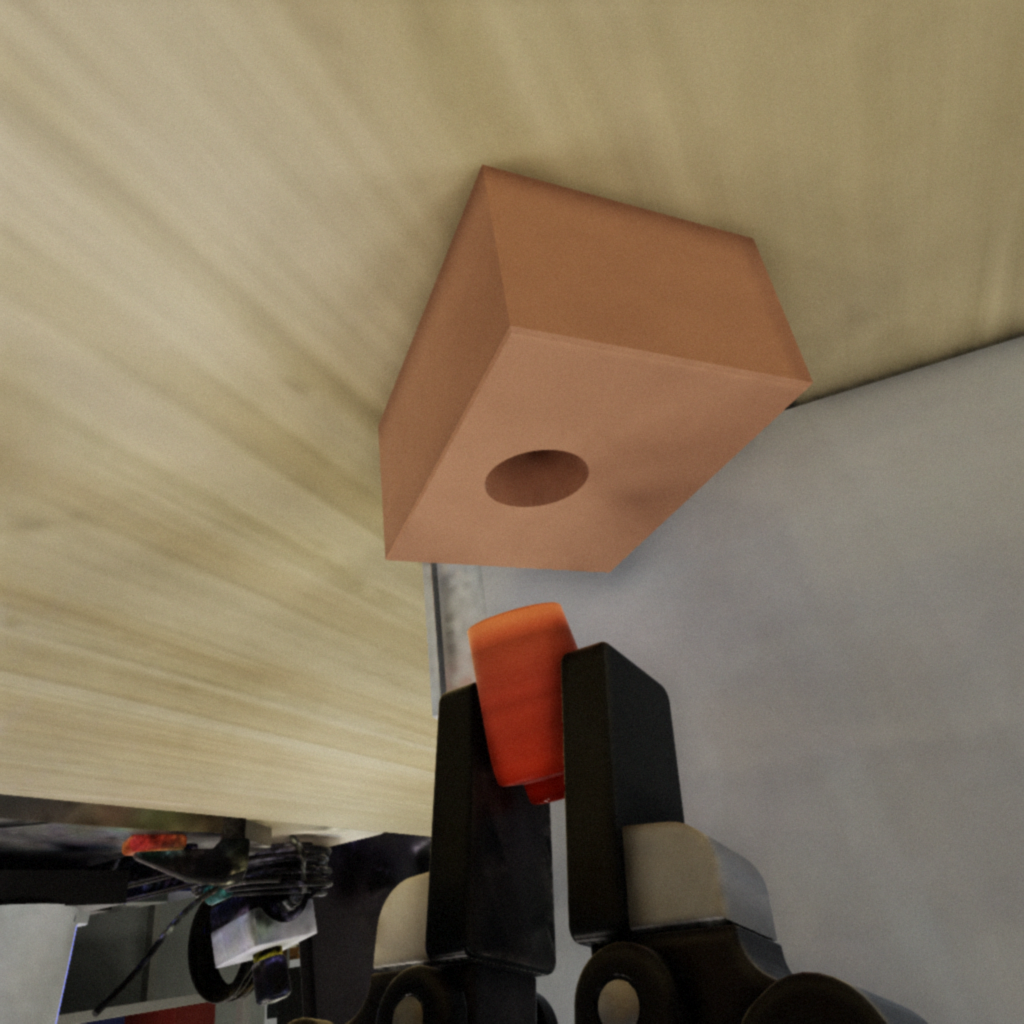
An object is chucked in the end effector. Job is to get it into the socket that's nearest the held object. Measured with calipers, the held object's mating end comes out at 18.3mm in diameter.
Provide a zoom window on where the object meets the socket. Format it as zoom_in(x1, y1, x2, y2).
zoom_in(310, 360, 840, 890)
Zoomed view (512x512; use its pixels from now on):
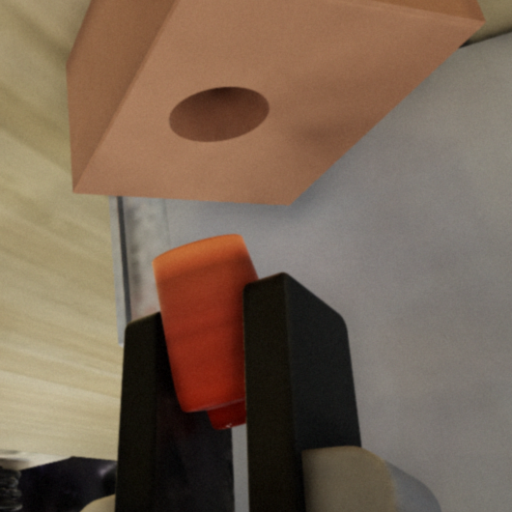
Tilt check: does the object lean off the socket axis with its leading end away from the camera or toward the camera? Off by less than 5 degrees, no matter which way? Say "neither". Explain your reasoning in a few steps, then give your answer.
If it were straight, the object would be seen about 68° from end-on
It's seen about 81° from end-on
Its rear end leans 81 - 68 = 13° away from the camera, so its leading end points toward the camera
=> toward
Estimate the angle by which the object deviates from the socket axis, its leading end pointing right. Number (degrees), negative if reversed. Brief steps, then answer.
Leading end at [196, 248]
20 mm back along its center line: [231, 369]
If it were straight, that would be at [213, 369]
The difference has a component of 16.5 px right
At about 6.41 px/mm, that's 16.5 / 6.41 = 2.6 mm
Its rear end leans asin(2.6 / 20) = 7° that way, so its leading end points left
=> -7
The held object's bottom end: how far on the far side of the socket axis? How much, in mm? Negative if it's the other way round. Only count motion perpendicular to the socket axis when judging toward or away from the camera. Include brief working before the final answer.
Leading end at [196, 248], socket at [219, 115]
Gap along the axis ≈ 26.2 mm
Pushed straight in, it lands at [178, 115]
Its miss has a component of 6.5 px toward the camera
Scale that way ≈ 2.83 px/mm
Offset = 6.5 / 2.83 = 2.3 mm
=> -2.3
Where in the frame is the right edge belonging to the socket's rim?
[269, 108]
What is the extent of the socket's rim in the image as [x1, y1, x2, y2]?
[168, 86, 269, 142]
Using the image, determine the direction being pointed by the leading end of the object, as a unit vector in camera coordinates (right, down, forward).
[-0.27, -0.92, 0.28]
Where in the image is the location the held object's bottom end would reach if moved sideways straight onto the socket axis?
[241, 246]
